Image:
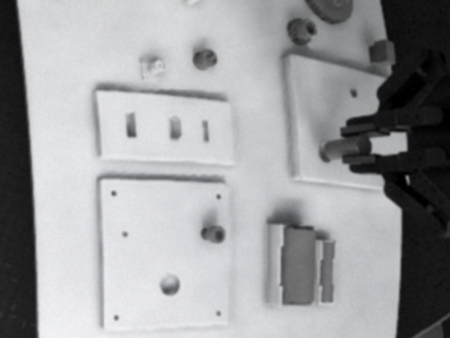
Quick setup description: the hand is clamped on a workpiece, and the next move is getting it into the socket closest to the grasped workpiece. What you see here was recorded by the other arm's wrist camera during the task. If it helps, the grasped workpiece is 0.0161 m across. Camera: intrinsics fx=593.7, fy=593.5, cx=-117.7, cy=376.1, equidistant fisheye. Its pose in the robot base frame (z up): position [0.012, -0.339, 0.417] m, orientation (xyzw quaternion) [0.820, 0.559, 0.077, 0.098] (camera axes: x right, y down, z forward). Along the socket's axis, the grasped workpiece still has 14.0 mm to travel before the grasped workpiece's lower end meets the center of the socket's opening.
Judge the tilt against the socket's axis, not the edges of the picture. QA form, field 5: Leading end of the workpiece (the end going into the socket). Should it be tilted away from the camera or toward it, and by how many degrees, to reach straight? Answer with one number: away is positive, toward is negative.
-10°

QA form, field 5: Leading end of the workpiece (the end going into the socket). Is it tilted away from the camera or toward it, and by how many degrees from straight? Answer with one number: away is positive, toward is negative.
10°

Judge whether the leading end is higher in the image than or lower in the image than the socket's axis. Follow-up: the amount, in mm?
1.2 mm higher

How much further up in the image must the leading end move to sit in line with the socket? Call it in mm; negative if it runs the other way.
-1.2

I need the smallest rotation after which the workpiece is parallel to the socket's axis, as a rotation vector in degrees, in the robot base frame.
[-10, 4, 0]

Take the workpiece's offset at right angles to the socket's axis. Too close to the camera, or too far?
Too close.

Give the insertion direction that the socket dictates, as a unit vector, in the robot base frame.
[0.00, 0.00, -1.00]

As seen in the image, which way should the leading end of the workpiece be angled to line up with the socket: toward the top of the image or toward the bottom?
top

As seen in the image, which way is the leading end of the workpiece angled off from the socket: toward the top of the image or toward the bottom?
bottom

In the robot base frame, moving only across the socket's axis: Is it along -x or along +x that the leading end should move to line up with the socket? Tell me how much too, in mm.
2.0 mm +x

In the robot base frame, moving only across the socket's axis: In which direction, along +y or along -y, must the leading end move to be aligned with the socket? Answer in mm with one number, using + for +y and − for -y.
5.8

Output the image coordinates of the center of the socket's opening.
[325, 152]

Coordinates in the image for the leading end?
[331, 150]

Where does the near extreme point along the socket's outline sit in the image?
[319, 153]

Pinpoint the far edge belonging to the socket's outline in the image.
[332, 152]

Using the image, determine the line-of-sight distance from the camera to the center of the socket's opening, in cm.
55.1 cm

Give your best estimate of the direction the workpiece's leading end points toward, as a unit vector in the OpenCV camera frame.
[0.17, -0.25, 0.95]

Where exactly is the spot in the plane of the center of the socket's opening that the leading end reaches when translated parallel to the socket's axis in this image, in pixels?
[320, 151]

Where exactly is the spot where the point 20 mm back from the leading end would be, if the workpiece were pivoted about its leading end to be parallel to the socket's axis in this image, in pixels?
[347, 149]
